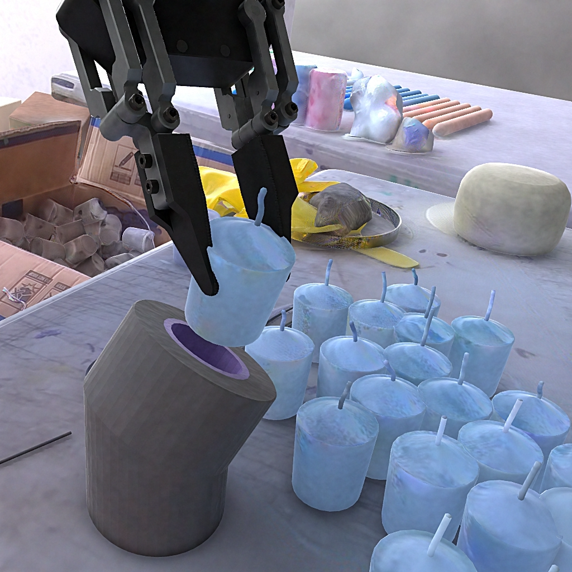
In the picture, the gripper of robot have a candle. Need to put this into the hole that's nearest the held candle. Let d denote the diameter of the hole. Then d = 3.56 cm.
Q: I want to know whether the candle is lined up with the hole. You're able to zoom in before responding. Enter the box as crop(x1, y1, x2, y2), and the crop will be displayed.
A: crop(60, 100, 400, 440)
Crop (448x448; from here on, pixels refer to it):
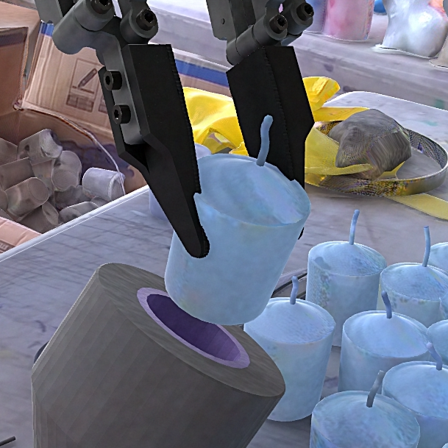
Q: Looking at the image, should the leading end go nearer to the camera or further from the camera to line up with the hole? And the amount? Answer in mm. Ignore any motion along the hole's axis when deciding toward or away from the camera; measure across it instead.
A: 1.5 mm further
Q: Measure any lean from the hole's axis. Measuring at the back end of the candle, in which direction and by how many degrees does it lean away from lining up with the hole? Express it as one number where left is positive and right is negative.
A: +12°
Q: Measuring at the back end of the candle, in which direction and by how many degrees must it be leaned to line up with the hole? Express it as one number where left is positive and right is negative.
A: -12°
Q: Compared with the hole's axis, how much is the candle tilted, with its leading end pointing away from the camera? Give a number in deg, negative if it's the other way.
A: +26
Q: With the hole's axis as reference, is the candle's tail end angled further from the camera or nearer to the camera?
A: nearer
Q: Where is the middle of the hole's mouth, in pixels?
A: [194, 326]
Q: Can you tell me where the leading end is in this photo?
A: [215, 292]
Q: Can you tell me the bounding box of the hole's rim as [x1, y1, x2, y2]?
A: [146, 293, 240, 361]
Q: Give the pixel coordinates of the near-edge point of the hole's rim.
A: [185, 340]
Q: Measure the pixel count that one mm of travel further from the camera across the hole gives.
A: 0.9
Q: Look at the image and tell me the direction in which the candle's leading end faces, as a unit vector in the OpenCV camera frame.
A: [-0.30, 0.78, 0.55]
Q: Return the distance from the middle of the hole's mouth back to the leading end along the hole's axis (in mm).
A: 13.6
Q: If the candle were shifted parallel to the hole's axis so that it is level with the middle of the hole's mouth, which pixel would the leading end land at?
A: [191, 326]
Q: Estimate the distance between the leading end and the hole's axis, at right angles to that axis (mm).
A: 1.7
